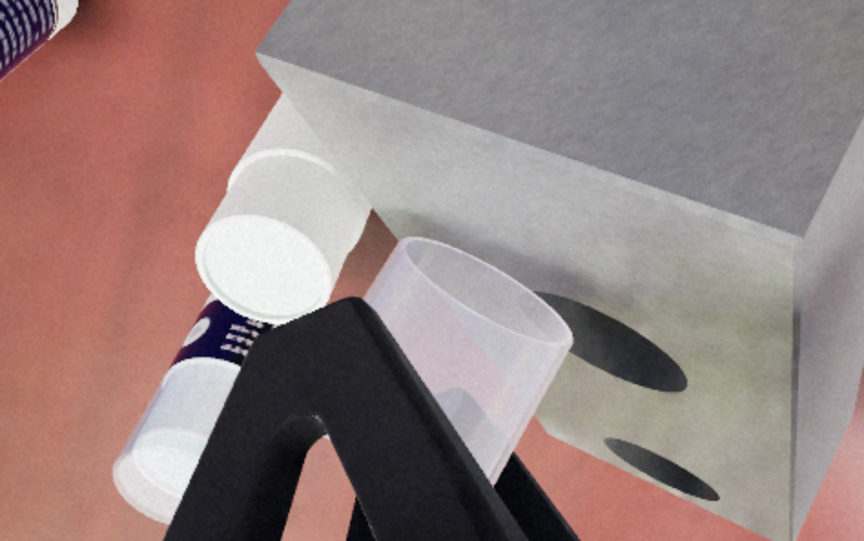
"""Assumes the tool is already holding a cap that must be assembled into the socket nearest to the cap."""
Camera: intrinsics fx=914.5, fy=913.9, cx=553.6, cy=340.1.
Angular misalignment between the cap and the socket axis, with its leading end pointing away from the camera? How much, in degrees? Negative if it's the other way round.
-0.4

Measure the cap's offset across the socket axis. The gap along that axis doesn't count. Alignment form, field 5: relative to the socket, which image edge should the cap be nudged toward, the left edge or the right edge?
Right edge

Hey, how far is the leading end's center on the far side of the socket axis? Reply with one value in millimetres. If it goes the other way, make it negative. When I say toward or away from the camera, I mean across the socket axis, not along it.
-8.9

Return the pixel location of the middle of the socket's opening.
x=601, y=344

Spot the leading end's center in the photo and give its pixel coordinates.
x=486, y=293

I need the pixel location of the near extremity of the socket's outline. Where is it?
x=621, y=322

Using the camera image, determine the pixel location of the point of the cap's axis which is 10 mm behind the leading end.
x=446, y=361

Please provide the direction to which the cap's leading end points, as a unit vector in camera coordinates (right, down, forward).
[0.47, -0.85, 0.24]

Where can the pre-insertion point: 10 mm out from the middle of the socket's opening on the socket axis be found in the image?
x=567, y=407

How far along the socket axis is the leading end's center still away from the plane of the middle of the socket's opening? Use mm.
4.3 mm

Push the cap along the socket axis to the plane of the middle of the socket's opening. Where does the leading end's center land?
x=502, y=265
